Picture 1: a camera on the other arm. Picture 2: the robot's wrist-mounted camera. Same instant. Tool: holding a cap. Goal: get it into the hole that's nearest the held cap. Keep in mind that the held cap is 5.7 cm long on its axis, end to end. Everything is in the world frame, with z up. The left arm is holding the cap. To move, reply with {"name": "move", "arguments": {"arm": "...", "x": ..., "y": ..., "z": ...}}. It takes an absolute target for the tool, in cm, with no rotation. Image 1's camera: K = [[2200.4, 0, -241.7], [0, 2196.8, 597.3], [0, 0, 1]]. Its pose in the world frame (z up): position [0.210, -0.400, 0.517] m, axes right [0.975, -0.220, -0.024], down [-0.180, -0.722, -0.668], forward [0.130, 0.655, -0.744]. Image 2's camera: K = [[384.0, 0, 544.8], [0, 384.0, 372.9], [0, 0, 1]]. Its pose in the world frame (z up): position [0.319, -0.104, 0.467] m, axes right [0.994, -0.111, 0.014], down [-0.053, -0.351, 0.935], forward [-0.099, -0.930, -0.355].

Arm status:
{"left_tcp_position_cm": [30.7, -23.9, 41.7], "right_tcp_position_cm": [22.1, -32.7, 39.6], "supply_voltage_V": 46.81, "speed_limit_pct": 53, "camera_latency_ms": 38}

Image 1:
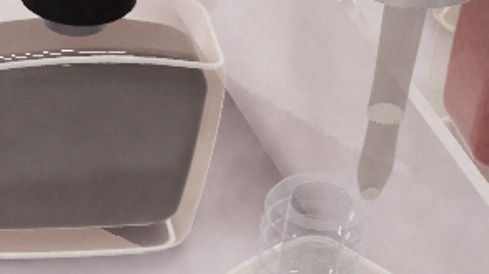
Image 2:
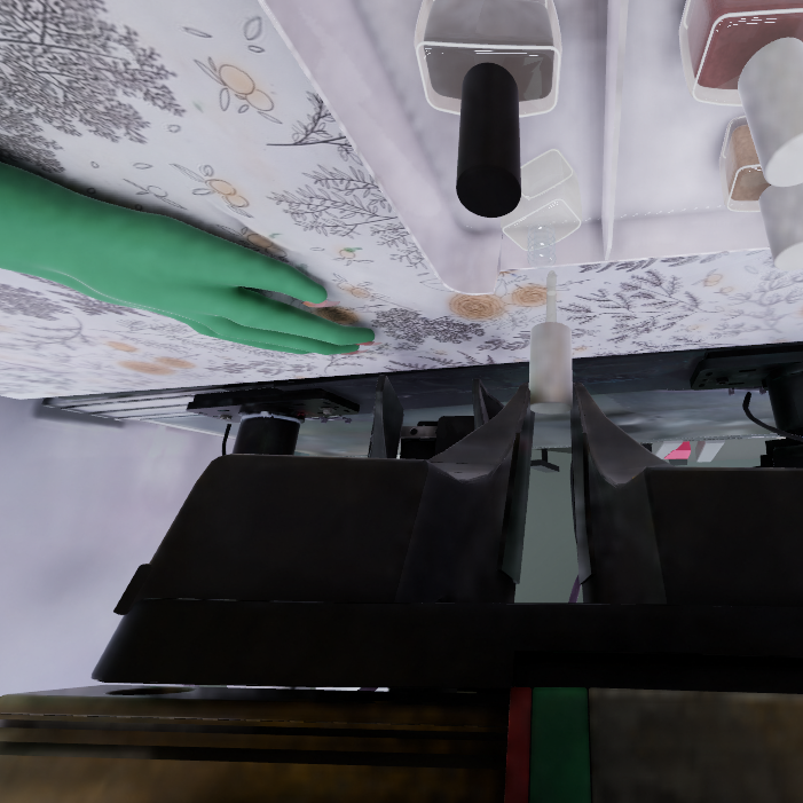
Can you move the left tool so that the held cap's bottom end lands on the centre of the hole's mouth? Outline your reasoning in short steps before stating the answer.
Now at [30.7, -23.9, 41.7]
Move by [-0.4, 0.3, -0.3]
x: 30.7 - 0.4 = 30.3
y: -23.9 + 0.3 = -23.6
z: 41.7 - 0.3 = 41.4
=> {"name": "move", "arguments": {"arm": "left", "x": 30.3, "y": -23.6, "z": 41.4}}
